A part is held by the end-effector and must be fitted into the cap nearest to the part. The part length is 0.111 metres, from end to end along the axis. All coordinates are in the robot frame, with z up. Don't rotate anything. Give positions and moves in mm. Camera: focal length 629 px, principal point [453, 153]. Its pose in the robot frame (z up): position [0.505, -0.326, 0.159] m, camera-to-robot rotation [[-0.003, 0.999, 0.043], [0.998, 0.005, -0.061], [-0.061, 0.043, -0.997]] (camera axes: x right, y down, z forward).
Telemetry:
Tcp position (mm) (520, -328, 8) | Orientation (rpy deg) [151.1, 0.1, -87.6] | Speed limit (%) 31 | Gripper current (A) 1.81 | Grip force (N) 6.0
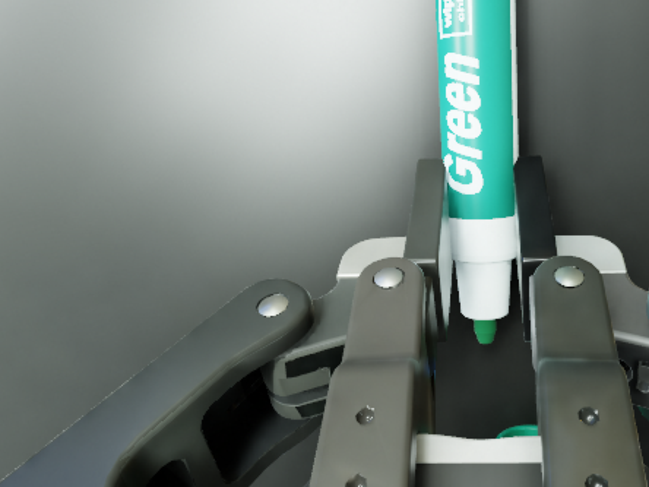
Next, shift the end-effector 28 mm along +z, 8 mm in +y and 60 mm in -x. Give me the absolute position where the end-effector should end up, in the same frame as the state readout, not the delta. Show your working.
Now at (520, -328, 8)
Move by (-60, 8, 28)
x: 520 - 60 = 460
y: -328 + 8 = -320
z: 8 + 28 = 36
=> (460, -320, 36)

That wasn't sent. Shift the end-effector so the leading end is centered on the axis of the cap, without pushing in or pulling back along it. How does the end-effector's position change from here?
(0, 9, -2)
